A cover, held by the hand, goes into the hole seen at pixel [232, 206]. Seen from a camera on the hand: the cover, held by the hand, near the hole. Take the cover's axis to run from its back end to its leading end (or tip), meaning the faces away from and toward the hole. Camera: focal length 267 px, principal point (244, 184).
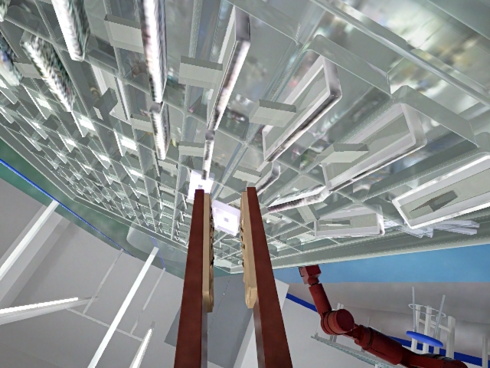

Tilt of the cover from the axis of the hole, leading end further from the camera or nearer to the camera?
nearer
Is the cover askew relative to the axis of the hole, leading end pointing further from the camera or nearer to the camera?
nearer
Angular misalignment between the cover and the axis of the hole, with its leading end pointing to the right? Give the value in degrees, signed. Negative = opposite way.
0
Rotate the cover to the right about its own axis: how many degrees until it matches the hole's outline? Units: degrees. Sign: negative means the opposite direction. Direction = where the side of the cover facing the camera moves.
12
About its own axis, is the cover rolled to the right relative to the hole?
no
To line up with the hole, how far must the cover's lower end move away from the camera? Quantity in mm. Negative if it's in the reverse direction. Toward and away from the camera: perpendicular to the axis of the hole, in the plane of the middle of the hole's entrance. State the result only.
24.6
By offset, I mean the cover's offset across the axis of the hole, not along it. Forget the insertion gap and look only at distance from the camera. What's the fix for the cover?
Move it away from the camera.
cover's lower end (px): (227, 216)
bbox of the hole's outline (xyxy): [210, 186, 260, 221]
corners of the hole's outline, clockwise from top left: (223, 186), (260, 205), (240, 221), (210, 207)
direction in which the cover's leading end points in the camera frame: [0.38, -0.84, 0.38]
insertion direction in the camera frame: [0.37, -0.83, 0.41]
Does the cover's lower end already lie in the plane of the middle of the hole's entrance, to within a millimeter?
no
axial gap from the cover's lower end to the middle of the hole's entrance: 14.2 mm
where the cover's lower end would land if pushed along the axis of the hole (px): (239, 191)
